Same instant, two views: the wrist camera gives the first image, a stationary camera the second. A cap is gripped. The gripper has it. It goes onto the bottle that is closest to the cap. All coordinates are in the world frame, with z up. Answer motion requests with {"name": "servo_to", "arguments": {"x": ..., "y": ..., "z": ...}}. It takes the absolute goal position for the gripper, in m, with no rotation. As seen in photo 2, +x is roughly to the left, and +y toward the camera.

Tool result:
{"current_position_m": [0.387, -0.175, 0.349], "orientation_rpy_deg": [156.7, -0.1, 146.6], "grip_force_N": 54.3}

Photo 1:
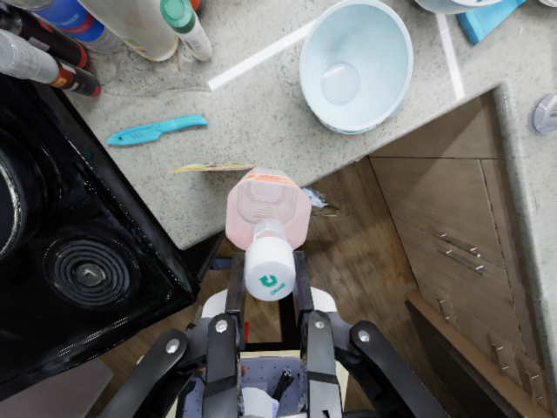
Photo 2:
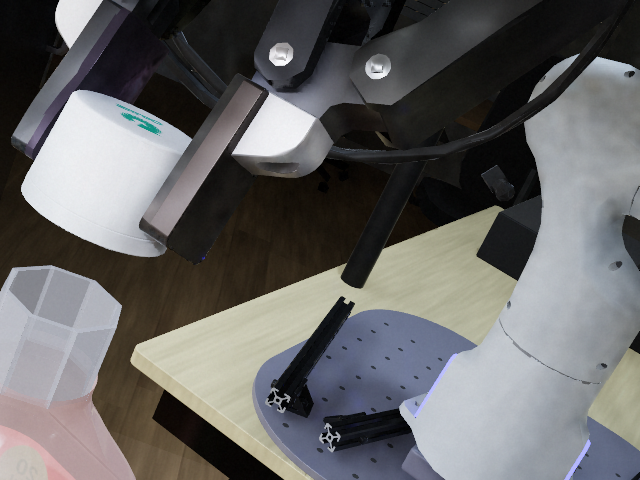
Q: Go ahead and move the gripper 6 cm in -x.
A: {"name": "servo_to", "arguments": {"x": 0.327, "y": -0.175, "z": 0.349}}
